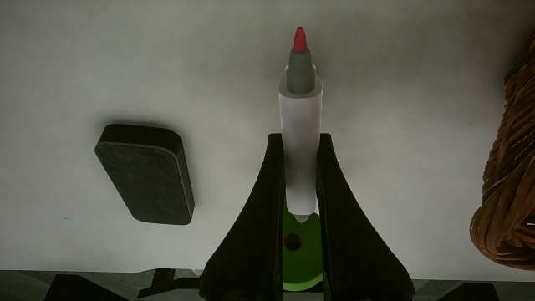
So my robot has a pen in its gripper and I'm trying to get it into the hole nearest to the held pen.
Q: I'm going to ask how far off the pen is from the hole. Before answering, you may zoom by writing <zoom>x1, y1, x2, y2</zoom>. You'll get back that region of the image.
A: <zoom>260, 170, 360, 270</zoom>
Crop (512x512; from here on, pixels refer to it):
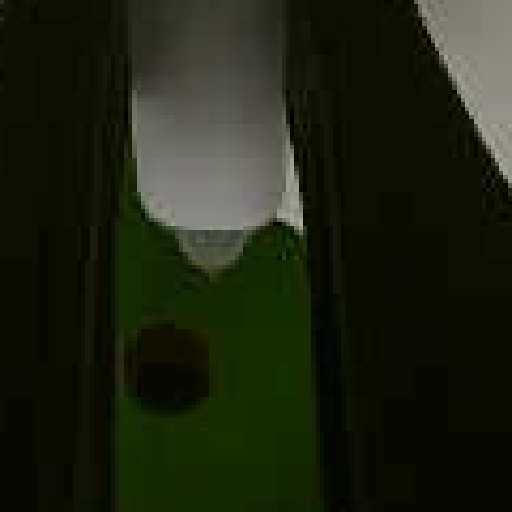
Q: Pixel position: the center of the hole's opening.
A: (167, 366)
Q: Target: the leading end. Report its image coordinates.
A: (212, 277)
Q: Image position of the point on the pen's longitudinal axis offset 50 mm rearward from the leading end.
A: (210, 12)
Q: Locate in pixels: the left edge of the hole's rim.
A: (122, 366)
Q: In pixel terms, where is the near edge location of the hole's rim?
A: (168, 411)
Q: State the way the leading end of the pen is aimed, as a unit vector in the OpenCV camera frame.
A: [0.08, 0.69, 0.72]
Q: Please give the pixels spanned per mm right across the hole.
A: 8.0
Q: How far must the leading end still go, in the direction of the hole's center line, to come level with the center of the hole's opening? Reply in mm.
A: 12.6 mm
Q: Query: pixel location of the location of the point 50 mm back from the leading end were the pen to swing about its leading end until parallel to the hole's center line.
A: (213, 56)
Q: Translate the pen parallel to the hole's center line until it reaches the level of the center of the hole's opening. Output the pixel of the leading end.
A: (212, 319)
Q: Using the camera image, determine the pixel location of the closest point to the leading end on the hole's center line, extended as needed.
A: (165, 327)
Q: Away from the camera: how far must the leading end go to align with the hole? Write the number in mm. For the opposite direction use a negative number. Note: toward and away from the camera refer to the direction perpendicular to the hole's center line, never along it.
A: -6.2
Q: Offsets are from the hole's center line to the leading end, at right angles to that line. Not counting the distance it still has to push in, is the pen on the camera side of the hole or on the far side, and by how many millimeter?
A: On the far side, 6.2 mm.
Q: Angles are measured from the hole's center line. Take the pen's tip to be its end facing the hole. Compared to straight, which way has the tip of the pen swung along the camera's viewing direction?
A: Toward the camera
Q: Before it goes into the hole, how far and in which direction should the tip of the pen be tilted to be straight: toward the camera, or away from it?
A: 6° away from the camera
